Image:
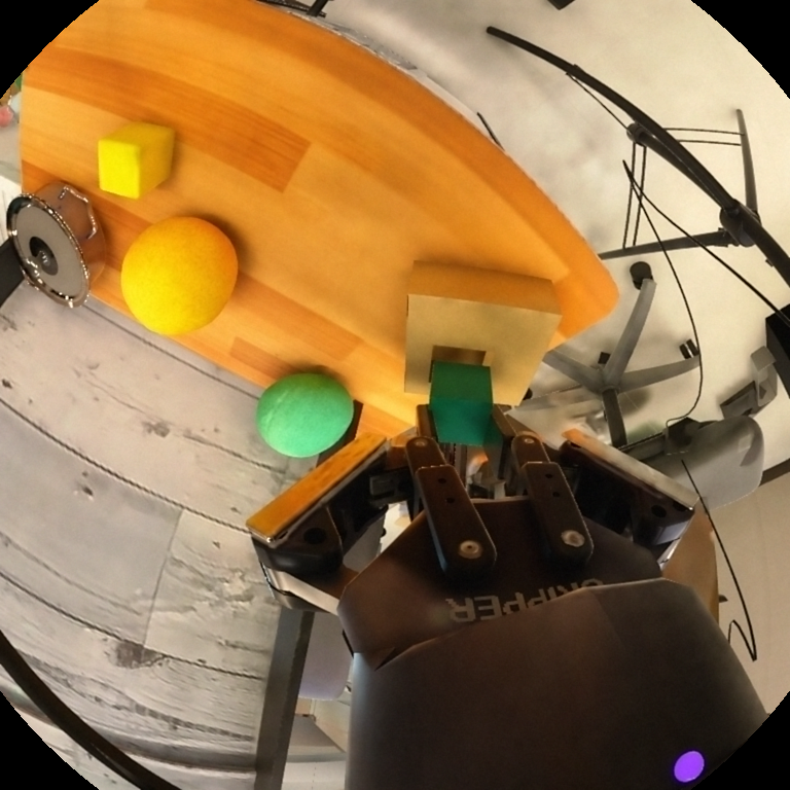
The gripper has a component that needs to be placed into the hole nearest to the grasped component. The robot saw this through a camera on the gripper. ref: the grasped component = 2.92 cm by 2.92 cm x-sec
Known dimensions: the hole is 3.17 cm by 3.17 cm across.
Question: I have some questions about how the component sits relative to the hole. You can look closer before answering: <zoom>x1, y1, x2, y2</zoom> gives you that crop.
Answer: <zoom>410, 310, 550, 450</zoom>
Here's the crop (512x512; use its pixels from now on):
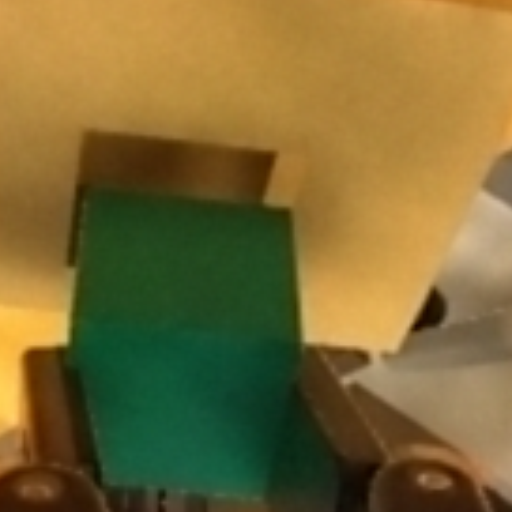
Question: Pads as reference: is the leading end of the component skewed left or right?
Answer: Right
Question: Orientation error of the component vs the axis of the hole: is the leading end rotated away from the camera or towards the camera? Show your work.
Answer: If it were straight, the component would be seen about 53° from end-on
It's seen about 38° from end-on
Its tail end leans 53 - 38 = 15° towards the camera, so its leading end points away from the camera
Final answer: Away
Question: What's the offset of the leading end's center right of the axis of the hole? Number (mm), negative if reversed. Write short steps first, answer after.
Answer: Leading end at (179, 276), hole at (180, 215)
Gap along the axis ≈ 7.2 mm
Pushed straight in, it lands at (180, 238)
Its miss has a component of 0.7 px right
Scale that way ≈ 6.7 px/mm
Offset = 0.7 / 6.7 = 0.1 mm
Final answer: 0.1
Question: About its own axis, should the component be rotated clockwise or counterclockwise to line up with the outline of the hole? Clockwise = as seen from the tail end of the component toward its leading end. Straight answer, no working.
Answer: Clockwise
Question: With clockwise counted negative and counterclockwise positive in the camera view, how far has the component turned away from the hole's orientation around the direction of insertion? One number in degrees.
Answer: +3°
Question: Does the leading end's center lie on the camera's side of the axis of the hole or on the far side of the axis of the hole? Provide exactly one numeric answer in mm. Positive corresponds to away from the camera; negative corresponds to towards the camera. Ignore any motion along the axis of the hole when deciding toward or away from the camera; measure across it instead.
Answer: 5.4
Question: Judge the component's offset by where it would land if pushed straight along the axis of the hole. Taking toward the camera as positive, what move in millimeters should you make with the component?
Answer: 5.4 mm
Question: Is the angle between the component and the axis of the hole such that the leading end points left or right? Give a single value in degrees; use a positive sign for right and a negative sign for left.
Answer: 0
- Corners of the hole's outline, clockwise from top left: (82, 128), (309, 156), (263, 291), (64, 267)
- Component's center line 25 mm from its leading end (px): (174, 393)
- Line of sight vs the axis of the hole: 50°
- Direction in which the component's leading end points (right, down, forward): [0.17, -0.64, 0.75]
